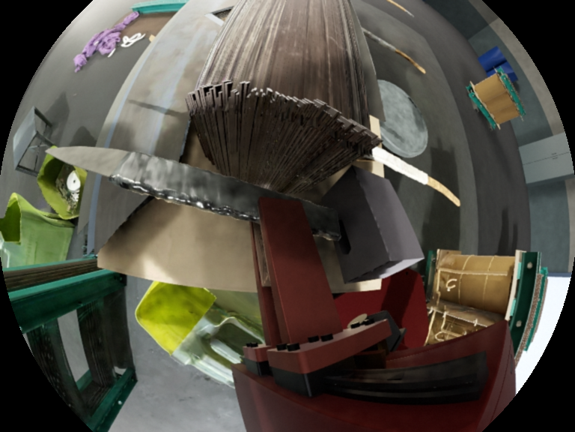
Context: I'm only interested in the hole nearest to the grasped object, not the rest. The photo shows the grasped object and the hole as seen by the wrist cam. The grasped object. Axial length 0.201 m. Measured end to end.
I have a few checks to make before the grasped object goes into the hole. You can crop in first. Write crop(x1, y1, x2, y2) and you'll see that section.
crop(200, 140, 370, 310)
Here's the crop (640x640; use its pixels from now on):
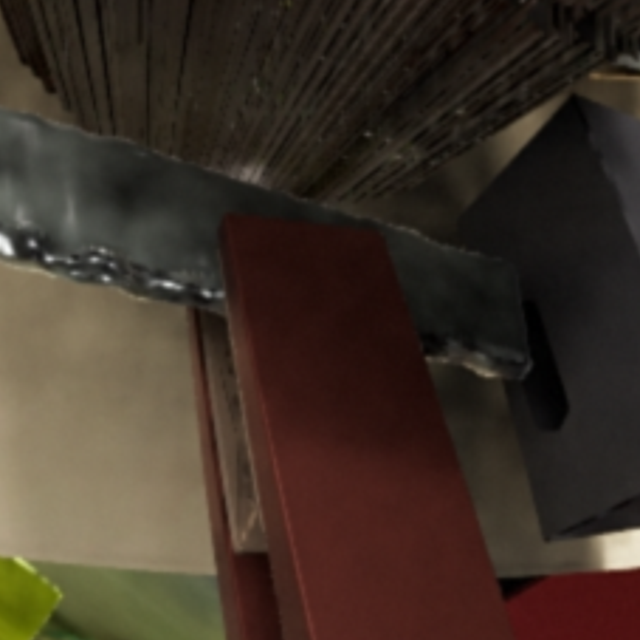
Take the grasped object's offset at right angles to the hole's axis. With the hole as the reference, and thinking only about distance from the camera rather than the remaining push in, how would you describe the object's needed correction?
Closer to the camera
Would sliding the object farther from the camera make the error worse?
Yes
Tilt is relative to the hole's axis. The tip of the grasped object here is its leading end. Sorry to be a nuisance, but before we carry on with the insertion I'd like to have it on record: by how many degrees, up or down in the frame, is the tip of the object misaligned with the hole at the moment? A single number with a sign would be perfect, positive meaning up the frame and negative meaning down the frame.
-8°
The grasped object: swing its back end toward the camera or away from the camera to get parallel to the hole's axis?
toward
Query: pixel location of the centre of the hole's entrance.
(535, 366)
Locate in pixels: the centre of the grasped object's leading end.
(518, 322)
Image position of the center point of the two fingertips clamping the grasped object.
(282, 267)
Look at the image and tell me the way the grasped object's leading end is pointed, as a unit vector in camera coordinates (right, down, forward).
[0.91, 0.25, 0.34]
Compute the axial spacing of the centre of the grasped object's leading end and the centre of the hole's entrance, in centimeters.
0.37 cm
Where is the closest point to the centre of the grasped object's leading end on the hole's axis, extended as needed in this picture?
(519, 365)
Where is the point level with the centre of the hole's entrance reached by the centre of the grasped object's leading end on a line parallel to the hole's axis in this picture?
(535, 324)
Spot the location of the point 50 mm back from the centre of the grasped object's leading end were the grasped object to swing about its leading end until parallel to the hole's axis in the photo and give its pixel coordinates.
(230, 286)
